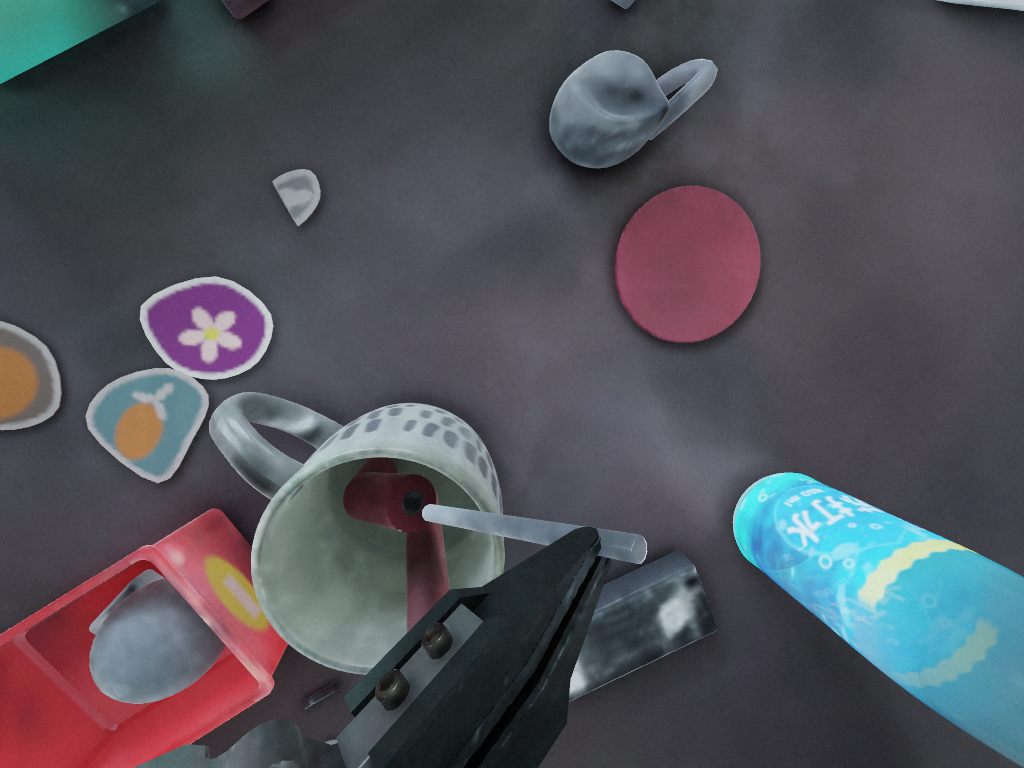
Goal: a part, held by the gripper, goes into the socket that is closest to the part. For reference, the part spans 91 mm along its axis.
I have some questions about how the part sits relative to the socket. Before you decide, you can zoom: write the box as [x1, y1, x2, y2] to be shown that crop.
[360, 460, 490, 590]
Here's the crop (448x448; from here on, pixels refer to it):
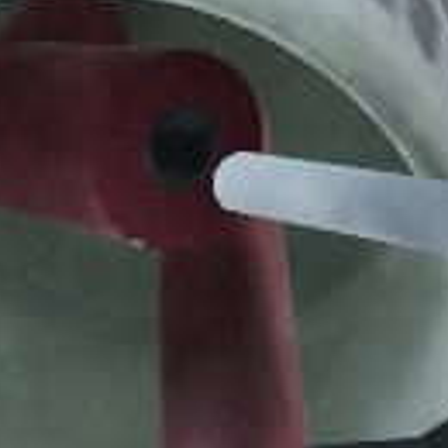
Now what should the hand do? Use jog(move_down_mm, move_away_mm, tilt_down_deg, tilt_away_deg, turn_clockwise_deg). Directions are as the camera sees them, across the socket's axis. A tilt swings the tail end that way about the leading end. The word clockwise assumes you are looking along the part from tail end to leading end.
jog(-2.8, 2.6, 0, 1, 0)
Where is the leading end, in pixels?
(235, 180)
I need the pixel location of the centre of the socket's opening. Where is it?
(182, 147)
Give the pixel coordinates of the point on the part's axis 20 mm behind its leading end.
(339, 198)
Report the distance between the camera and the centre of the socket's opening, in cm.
18.4 cm
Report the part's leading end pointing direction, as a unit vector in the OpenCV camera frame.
[-0.68, 0.13, 0.72]
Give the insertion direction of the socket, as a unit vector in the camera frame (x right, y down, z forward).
[-0.70, 0.13, 0.70]
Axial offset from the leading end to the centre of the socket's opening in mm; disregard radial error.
16.8 mm
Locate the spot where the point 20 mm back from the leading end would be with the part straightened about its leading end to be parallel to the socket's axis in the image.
(342, 198)
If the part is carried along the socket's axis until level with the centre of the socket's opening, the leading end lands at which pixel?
(158, 168)
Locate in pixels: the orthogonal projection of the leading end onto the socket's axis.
(259, 158)
